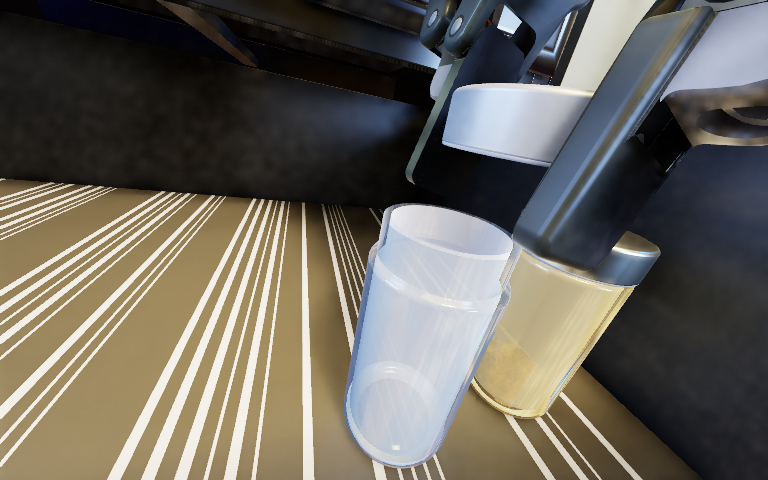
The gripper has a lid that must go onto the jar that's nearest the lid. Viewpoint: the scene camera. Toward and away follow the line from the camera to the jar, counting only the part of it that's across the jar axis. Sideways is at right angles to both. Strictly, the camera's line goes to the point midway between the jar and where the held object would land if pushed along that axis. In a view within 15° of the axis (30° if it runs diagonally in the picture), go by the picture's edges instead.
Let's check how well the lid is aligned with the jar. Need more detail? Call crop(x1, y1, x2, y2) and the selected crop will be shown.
crop(280, 0, 740, 460)
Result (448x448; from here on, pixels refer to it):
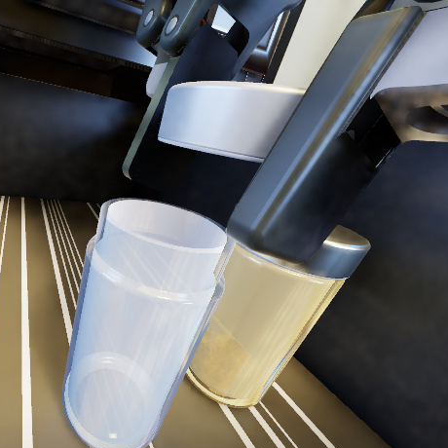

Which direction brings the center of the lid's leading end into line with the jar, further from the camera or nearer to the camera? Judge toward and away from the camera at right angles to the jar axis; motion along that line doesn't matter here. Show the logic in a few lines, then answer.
Bottom at (238,153), jar at (155,252)
Gap along the axis ≈ 32.8 mm
Pushed straight on, it lands at (198,257)
Its miss has a component of 9.3 px further from the camera
Scale that way ≈ 1.3 px/mm
Offset = 9.3 / 1.3 = 7.2 mm
=> nearer

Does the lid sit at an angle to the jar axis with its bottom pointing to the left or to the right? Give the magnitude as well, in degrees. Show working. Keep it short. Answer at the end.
Bottom at (238,153)
10 mm back along its center line: (253,113)
If it were straight, that would be at (254,113)
The difference has a component of 0.9 px to the left
At about 4.33 px/mm, that's 0.9 / 4.33 = 0.2 mm
Its back end leans asin(0.2 / 10) = 1° that way, so its bottom points to the right
=> right, 1°

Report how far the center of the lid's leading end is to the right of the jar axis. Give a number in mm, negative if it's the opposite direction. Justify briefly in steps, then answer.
Bottom at (238,153), jar at (155,252)
Gap along the axis ≈ 32.8 mm
Pushed straight on, it lands at (198,257)
Its miss has a component of 41.8 px to the right
Scale that way ≈ 3.28 px/mm
Offset = 41.8 / 3.28 = 12.7 mm
=> +12.7

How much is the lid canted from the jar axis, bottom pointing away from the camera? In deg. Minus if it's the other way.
+1

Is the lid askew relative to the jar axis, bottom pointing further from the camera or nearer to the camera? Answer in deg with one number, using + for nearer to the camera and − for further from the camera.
-1
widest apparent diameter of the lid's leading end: 188 px
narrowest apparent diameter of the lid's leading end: 8 px
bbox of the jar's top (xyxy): [90, 225, 225, 296]
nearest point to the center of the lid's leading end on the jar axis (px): (188,144)
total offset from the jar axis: 14.6 mm
